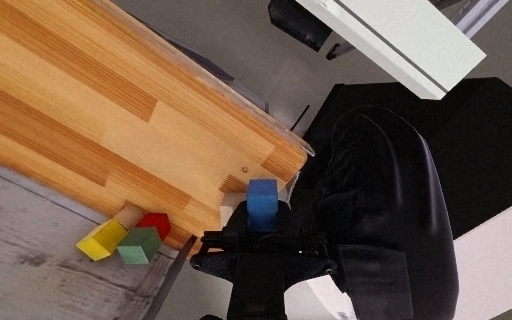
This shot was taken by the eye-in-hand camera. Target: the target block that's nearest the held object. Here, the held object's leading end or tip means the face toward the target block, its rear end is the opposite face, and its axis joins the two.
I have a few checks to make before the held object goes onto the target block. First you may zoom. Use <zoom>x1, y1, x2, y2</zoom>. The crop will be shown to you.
<zoom>170, 110, 350, 290</zoom>
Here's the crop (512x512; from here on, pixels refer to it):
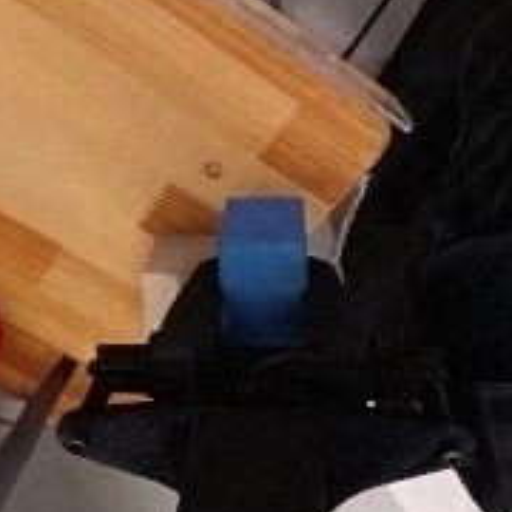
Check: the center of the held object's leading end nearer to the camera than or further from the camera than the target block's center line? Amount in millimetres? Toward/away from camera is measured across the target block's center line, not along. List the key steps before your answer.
Leading end at (267,264), target block at (177,333)
Gap along the axis ≈ 0.8 mm
Pushed straight on, it lands at (267,263)
Its miss has a component of 82.8 px nearer to the camera
Scale that way ≈ 1.93 px/mm
Offset = 82.8 / 1.93 = 42.9 mm
Final answer: nearer, 42.9 mm
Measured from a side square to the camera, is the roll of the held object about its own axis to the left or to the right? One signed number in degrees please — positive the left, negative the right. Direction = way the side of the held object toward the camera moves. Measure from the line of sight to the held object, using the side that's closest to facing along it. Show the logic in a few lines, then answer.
Across its leading end, its midline runs from (230,264) to (304,264)
Square to the camera, that would run from (230,262) to (304,267)
So it's rolled about 4° to the left
Final answer: 4
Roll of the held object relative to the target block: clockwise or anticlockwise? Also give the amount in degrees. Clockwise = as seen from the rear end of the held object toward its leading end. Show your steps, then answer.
Across its leading end, its midline runs from (230,264) to (304,264)
Matched to the target block, that would run from (230,261) to (304,268)
So it's rolled about 6° anticlockwise
Final answer: anticlockwise, 6 degrees
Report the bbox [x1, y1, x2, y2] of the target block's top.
[141, 271, 214, 388]
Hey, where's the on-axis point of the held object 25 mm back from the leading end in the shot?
(265,310)
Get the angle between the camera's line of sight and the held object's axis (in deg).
37 degrees
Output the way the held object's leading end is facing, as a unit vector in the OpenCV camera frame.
[0.07, -0.38, 0.92]
